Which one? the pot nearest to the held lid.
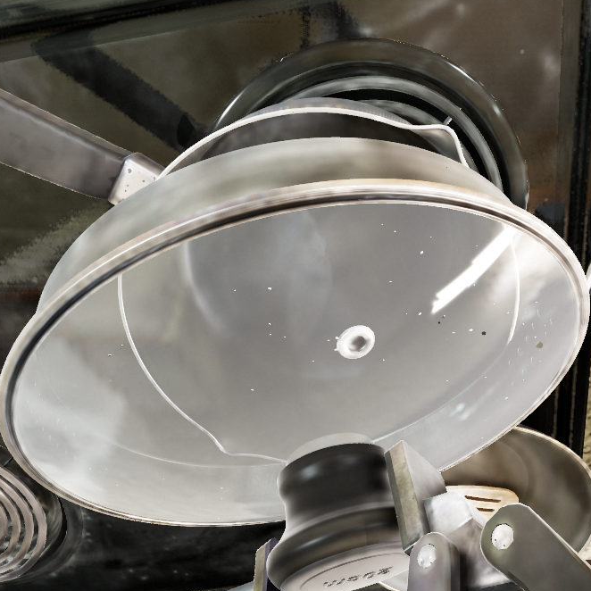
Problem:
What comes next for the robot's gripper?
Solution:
Tilt the held lid's tail end 12.9° left and 20.7° toward the camera, pivoting on its leading end. Shift the held lid 4.7 mm right and 7.6 mm away from the camera. Then push it straight in.

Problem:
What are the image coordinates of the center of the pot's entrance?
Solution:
(320, 316)

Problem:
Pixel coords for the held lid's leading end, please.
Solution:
(309, 355)

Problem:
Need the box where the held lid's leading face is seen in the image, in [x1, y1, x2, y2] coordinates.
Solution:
[37, 138, 534, 463]

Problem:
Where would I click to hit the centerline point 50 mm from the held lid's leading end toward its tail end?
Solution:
(334, 470)

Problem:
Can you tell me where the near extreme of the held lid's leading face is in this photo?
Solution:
(346, 137)

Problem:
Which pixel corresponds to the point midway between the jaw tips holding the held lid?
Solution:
(345, 505)

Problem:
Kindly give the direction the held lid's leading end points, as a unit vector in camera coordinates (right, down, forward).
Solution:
[-0.22, -0.72, 0.66]

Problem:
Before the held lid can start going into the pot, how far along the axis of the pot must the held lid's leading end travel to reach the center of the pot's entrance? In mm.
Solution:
48.0 mm

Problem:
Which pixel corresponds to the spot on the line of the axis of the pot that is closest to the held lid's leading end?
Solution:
(319, 370)

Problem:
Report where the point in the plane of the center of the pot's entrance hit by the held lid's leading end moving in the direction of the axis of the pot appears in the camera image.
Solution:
(312, 303)
